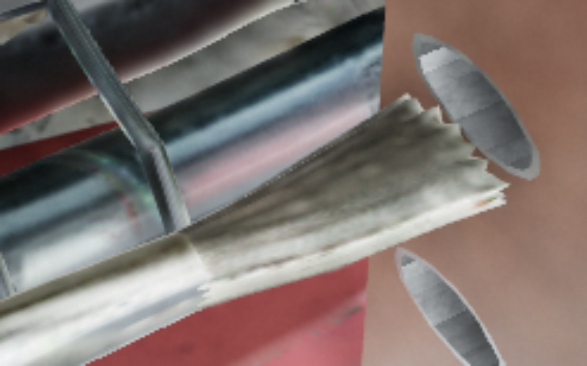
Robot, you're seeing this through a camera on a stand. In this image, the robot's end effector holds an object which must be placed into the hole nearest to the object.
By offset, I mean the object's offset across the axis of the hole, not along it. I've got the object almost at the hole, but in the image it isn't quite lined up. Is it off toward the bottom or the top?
bottom
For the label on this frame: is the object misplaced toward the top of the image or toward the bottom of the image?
Bottom
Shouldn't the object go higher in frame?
Yes
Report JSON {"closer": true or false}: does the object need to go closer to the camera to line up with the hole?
{"closer": true}
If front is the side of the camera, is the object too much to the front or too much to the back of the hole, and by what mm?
Too much to the back, 2.3 mm.
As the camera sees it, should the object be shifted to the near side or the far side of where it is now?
the near side
